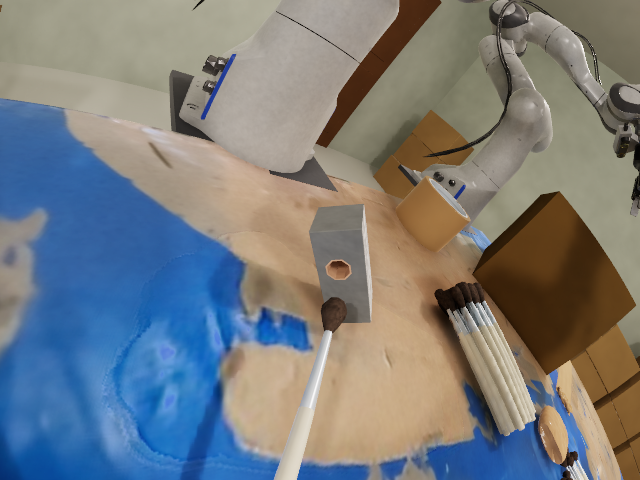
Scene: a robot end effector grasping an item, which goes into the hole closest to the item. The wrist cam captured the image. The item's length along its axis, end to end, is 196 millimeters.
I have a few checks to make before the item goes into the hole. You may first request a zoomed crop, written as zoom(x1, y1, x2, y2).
zoom(260, 250, 410, 400)
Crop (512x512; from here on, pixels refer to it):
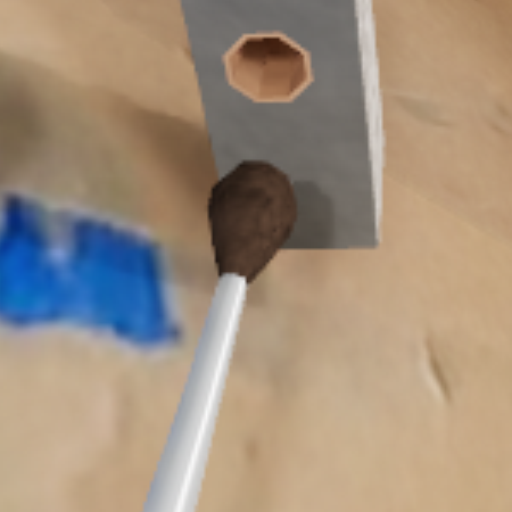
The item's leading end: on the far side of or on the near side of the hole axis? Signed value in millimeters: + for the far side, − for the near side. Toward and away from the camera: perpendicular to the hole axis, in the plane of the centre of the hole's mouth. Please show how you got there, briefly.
Leading end at (261, 174), hole at (268, 68)
Gap along the axis ≈ 29.9 mm
Pushed straight in, it lands at (283, 53)
Its miss has a component of 17.9 px to the near side
Scale that way ≈ 4.72 px/mm
Offset = 17.9 / 4.72 = 3.8 mm
Answer: -3.8
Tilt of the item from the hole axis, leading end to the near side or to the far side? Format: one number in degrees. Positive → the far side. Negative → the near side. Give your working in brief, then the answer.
If it were straight, the item would be seen about 44° from end-on
It's seen about 48° from end-on
Its tail end leans 48 - 44 = 4° to the far side, so its leading end points to the near side
Answer: -4
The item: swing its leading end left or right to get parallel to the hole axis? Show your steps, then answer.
Leading end at (261, 174)
30 mm back along its center line: (215, 344)
If it were straight, that would be at (231, 338)
The difference has a component of 14.3 px left
At about 8.1 px/mm, that's 14.3 / 8.1 = 1.8 mm
Its tail end leans asin(1.8 / 30) = 3° that way, so its leading end points right
Answer: left
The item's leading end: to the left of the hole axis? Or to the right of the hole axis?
right
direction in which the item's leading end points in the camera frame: [0.23, -0.57, 0.79]
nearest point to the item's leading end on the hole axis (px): (244, 190)
